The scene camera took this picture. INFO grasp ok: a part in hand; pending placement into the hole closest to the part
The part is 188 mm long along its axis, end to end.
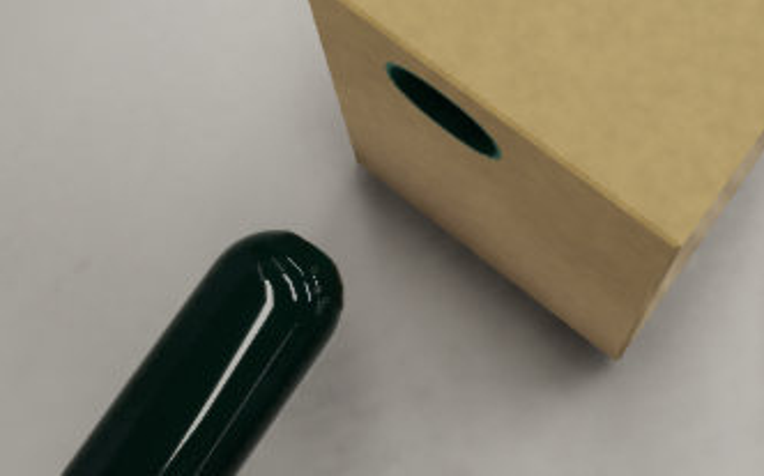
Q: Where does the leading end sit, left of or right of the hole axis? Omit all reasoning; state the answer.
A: Left
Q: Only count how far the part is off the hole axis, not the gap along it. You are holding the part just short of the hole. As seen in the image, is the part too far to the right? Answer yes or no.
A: No
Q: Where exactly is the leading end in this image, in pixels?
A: (312, 244)
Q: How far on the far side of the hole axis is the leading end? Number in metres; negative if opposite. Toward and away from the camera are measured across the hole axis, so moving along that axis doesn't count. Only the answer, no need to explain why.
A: -0.0027
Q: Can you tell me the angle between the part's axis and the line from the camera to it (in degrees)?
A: 83°
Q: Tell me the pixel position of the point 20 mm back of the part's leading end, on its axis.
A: (187, 420)
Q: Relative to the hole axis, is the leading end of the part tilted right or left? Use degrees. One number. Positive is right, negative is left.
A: -5
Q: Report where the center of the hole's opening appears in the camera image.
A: (442, 111)
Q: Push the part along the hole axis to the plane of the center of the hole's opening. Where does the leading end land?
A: (436, 98)
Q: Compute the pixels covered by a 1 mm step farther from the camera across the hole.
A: 2.2
